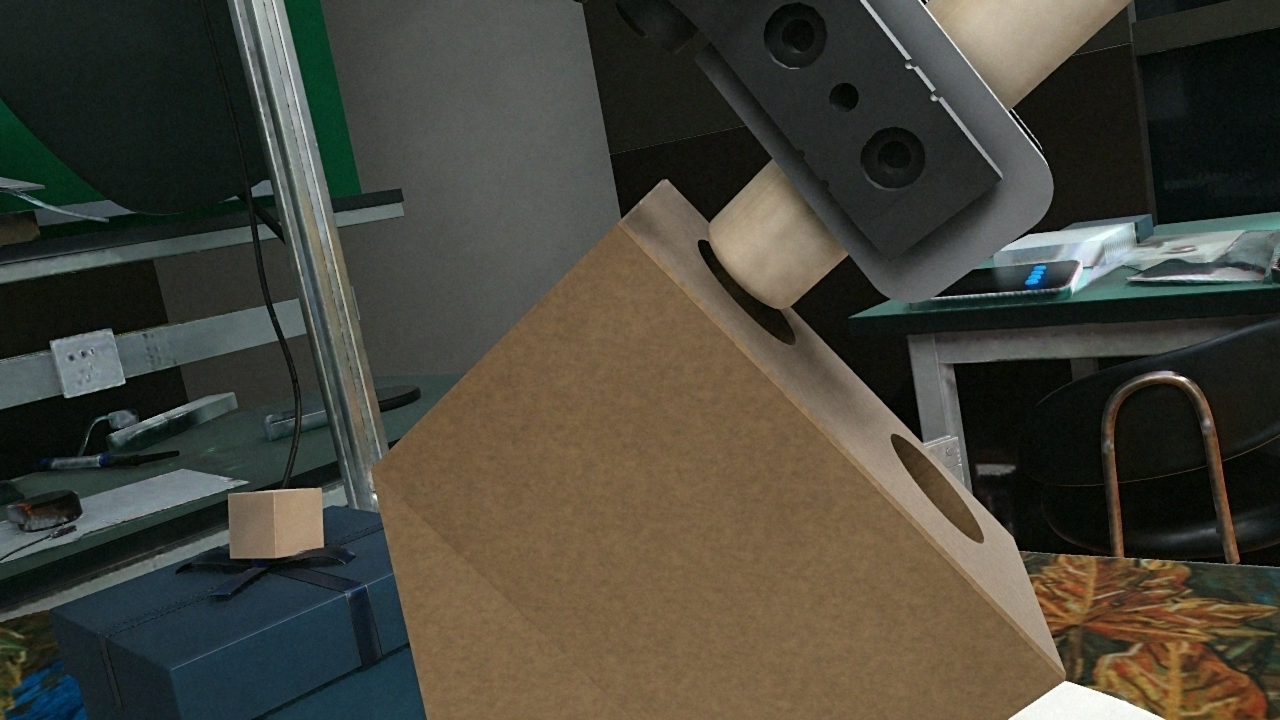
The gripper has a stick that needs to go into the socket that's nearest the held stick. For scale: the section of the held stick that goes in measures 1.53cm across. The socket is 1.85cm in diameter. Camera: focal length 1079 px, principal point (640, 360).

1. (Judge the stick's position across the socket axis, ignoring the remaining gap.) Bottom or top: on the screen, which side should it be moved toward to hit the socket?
bottom
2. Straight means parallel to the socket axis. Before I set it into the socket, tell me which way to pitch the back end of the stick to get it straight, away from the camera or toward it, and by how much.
Away from the camera by 6°
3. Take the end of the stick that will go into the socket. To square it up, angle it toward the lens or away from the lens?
Toward the lens
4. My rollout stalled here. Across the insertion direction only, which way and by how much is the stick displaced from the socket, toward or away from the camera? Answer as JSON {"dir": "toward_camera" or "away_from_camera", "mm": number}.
{"dir": "toward_camera", "mm": 1.8}
